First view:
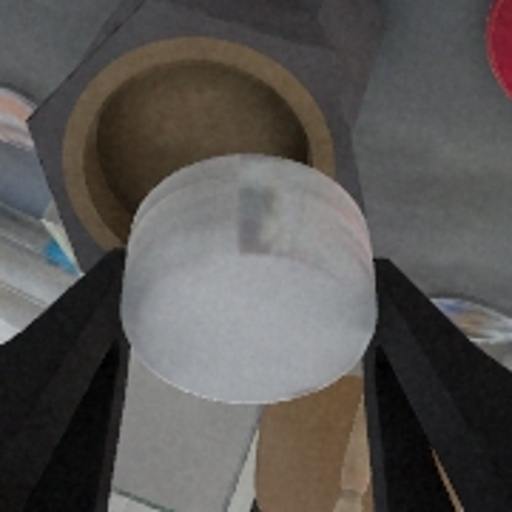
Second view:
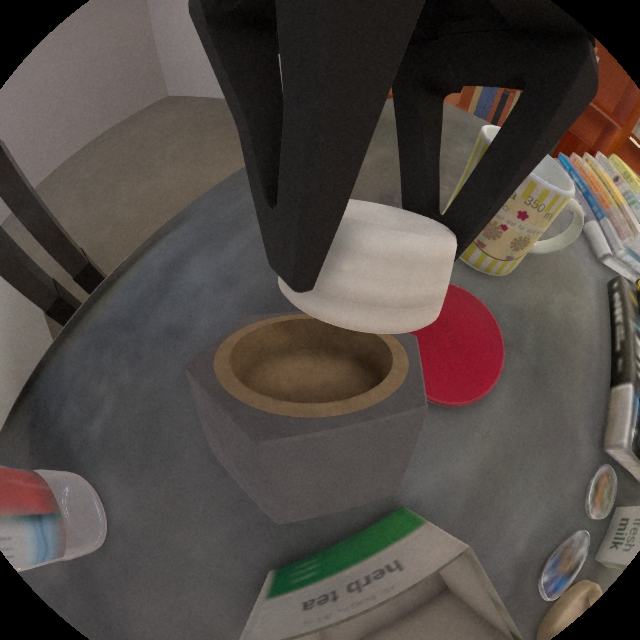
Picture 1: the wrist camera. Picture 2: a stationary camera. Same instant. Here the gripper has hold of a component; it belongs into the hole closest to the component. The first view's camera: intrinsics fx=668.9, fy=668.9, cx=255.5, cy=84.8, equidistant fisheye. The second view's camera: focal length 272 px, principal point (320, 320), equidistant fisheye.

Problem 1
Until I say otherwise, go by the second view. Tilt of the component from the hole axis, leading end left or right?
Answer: left

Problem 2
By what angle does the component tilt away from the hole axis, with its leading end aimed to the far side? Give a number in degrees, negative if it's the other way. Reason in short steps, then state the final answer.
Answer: If it were straight, the component would be seen about 74° from end-on
It's seen about 66° from end-on
Its tail end leans 74 - 66 = 8° to the near side, so its leading end points to the far side
=> 8
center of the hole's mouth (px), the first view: (196, 172)
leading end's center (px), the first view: (249, 249)
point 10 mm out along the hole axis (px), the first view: (192, 194)
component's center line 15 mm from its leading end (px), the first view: (248, 311)
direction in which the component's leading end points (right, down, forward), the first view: [0.00, -0.45, 0.89]
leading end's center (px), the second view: (360, 289)
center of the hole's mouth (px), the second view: (311, 350)
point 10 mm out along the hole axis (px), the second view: (311, 317)
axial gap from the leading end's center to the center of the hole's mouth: 18.0 mm
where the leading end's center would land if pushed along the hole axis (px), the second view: (355, 350)
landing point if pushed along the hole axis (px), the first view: (250, 204)

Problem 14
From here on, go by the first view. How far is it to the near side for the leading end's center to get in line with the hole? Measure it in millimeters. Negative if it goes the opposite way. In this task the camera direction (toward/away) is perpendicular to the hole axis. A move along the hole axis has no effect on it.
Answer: 5.7

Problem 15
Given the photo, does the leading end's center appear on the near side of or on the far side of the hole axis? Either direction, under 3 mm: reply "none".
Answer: far side
